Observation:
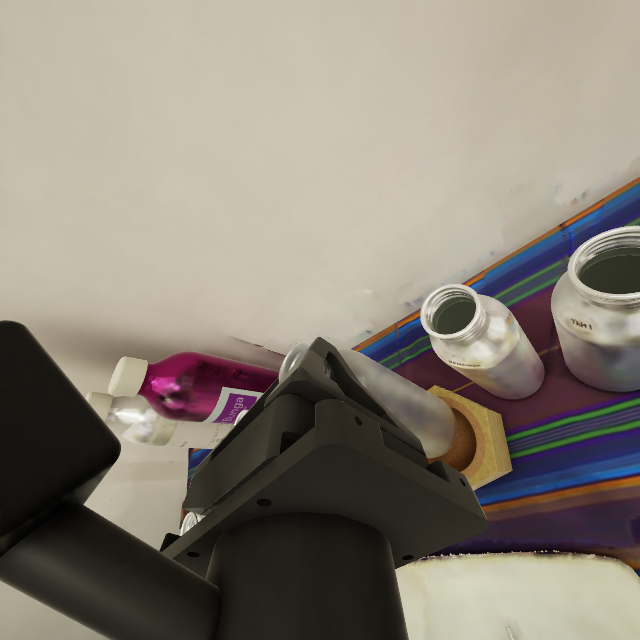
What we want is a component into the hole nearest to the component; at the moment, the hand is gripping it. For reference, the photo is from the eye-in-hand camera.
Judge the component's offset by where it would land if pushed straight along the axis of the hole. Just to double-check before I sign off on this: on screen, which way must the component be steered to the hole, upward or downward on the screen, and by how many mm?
Downward, 7.9 mm
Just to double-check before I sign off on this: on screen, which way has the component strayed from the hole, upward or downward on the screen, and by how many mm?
Upward, 7.9 mm
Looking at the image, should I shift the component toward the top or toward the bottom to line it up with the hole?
Shift it toward the bottom of the image.
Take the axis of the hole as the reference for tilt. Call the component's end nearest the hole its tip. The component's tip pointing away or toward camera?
toward
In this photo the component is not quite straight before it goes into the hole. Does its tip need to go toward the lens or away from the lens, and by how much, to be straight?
Away from the lens, 5°
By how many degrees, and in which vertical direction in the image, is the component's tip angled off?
7° down
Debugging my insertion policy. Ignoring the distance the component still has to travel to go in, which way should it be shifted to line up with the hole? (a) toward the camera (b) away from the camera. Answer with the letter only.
a
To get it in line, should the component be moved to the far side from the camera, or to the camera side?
To the camera side, 7.5 mm.
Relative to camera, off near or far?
Far
